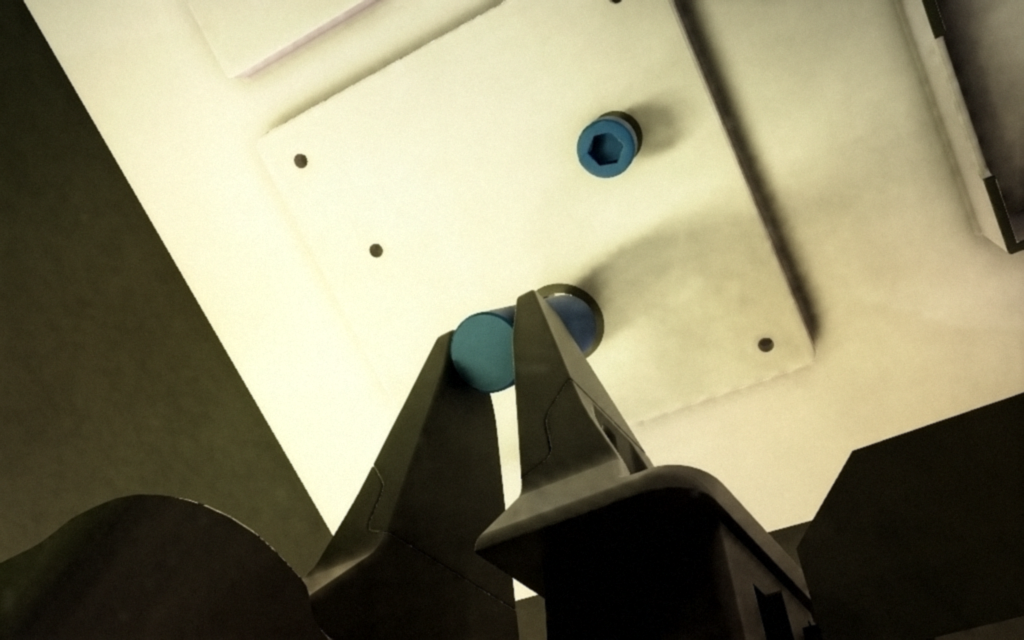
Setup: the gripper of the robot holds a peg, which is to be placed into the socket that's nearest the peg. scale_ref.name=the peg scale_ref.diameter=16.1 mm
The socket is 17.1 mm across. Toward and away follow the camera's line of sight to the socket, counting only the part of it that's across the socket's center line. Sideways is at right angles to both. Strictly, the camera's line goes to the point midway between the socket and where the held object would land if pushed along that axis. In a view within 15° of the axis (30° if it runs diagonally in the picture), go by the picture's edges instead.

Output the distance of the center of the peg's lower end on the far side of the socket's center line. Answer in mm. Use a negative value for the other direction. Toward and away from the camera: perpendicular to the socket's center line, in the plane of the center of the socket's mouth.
-2.5
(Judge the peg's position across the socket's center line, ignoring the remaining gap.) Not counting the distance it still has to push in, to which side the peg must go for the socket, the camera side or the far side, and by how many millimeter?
To the far side, 2.5 mm.
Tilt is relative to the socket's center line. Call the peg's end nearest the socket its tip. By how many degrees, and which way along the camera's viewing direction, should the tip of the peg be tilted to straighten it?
7° toward the camera
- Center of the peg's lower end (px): (566, 326)
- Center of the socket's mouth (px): (561, 324)
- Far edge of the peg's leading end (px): (551, 353)
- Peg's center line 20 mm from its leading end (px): (538, 335)
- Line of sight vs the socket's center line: 21 degrees
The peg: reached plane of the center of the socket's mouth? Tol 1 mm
No
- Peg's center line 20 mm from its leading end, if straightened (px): (552, 355)
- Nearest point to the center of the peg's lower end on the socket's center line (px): (557, 332)
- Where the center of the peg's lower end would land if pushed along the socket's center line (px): (569, 318)
